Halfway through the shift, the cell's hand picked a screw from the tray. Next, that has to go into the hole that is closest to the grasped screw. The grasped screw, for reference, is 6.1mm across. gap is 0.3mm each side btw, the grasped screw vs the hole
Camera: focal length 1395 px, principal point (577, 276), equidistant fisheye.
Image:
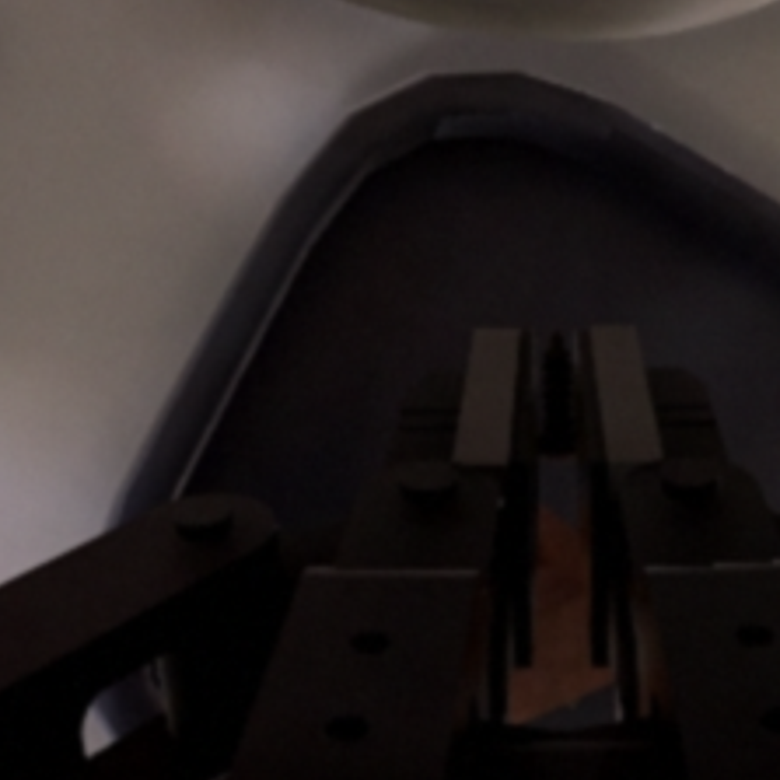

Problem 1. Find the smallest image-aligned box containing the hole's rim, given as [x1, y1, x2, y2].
[504, 536, 560, 568]
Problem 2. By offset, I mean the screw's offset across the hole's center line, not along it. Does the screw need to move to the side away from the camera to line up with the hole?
Yes
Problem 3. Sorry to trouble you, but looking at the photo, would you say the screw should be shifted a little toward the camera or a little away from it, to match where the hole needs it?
away
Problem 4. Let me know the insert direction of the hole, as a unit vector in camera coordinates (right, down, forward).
[-0.01, 0.91, 0.41]
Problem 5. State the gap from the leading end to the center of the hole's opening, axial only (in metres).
0.016
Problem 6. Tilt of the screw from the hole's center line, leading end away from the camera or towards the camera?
towards
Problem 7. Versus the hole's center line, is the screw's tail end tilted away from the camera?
yes
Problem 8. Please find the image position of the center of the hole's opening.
(532, 552)
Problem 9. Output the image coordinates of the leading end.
(558, 454)
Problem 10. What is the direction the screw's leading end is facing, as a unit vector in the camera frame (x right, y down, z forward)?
[0.01, 0.99, 0.15]
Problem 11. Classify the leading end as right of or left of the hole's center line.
right
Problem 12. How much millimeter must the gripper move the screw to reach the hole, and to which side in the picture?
3 mm to the left
